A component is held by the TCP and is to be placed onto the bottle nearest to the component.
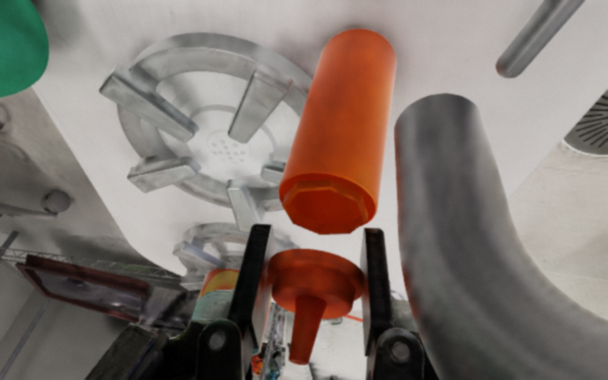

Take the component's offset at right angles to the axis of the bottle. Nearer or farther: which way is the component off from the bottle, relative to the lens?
Farther
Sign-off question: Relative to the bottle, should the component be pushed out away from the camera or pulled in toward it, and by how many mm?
In toward the camera, 18.2 mm
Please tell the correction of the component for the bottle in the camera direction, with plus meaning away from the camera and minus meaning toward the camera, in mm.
-18.2 mm
